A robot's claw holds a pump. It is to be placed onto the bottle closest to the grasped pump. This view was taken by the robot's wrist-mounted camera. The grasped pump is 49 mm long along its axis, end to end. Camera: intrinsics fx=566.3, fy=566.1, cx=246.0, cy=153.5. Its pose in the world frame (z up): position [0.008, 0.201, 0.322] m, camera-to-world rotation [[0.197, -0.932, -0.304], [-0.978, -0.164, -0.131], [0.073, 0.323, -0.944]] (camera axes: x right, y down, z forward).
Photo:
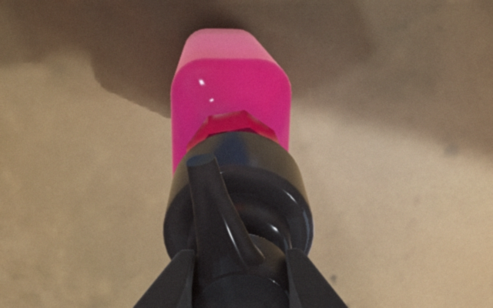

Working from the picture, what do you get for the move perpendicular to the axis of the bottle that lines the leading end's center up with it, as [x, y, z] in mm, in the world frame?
[0.5, -0.5, 0.0]

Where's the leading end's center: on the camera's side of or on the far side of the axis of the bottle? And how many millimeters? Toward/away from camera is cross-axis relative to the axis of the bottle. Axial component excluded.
0 mm

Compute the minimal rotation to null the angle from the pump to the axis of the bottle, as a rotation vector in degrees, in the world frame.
[1, 5, 0]

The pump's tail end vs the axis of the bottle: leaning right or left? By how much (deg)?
3.0 deg left

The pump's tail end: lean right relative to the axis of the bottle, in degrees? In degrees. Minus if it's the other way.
-3.0

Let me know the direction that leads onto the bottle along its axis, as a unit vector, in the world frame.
[0.00, 0.00, -1.00]

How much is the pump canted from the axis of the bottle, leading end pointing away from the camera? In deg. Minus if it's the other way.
-4.2

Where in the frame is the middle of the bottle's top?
(237, 176)

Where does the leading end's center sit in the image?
(237, 193)

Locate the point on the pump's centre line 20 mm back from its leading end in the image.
(238, 232)

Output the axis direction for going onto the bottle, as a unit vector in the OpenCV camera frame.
[-0.07, -0.32, 0.94]

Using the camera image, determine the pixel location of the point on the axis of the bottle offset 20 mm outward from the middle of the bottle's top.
(241, 205)

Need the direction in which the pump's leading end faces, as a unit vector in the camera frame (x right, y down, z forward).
[-0.03, -0.40, 0.92]

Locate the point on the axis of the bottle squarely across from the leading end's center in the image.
(239, 191)

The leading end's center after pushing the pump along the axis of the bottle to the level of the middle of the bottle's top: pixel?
(235, 177)
